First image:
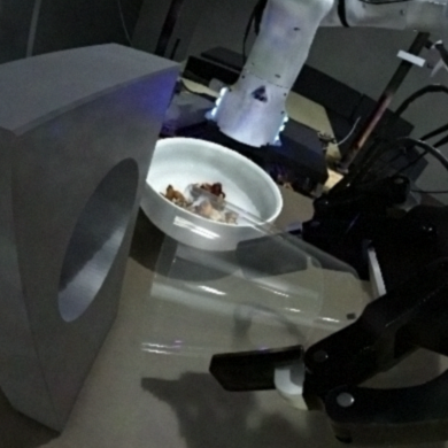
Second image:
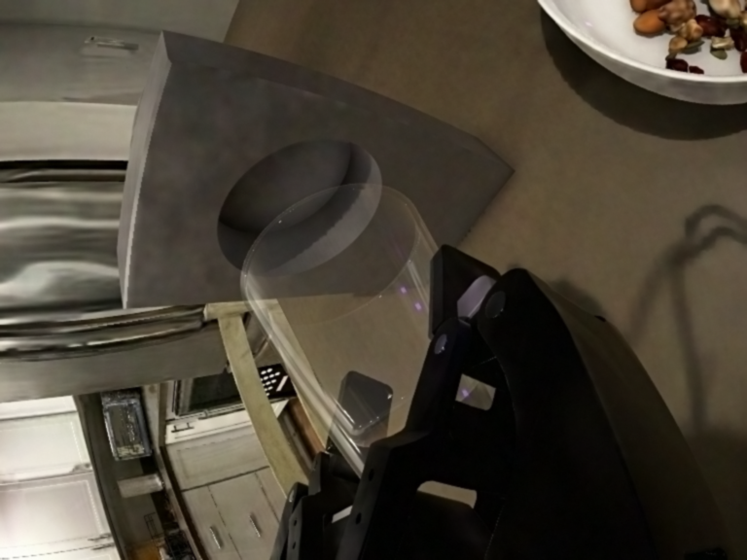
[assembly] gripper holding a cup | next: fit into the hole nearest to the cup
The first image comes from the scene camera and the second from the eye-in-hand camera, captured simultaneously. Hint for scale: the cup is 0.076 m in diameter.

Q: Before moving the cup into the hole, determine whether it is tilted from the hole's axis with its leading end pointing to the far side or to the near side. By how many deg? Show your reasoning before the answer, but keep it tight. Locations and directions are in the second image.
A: Leading end at [335, 265]
50 mm back along its center line: [397, 371]
If it were straight, that would be at [402, 373]
The difference has a component of 3.3 px to the near side
At about 0.75 px/mm, that's 3.3 / 0.75 = 4.4 mm
Its rear end leans asin(4.4 / 50) = 5° that way, so its leading end points to the far side
Answer: far side, 5°
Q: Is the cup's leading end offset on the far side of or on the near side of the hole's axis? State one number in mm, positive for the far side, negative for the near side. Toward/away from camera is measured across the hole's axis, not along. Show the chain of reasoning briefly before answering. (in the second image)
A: The second image: leading end at [335, 265], hole at [304, 216]
The first image: leading end at [165, 266], hole at [102, 240]
Let g be the gap along the axis, d the offset away from the second image's camera, and s the offset to the right in the second image
s ≈ 0.6 mm
In the second image it looks 22.6 mm out along the axis: 0.74 g + 0.67 d = 22.6
In the first image it looks -0.5 mm across the axis (down is positive): 1.0 d - 0.04 s = -0.5
Solving: g = 31.0 mm, d = -0.5 mm
Answer: -0.5
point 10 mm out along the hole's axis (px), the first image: [121, 249]
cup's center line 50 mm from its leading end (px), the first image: [271, 297]
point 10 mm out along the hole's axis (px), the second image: [313, 231]
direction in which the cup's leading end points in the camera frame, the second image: [-0.45, -0.70, 0.55]
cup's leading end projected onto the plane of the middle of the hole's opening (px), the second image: [305, 214]
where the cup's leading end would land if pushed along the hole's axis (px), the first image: [102, 240]
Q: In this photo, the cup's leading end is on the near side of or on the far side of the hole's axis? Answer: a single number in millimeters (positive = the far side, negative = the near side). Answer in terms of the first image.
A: 0.6
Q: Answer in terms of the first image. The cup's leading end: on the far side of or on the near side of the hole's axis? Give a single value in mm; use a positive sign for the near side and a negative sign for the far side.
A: -0.6
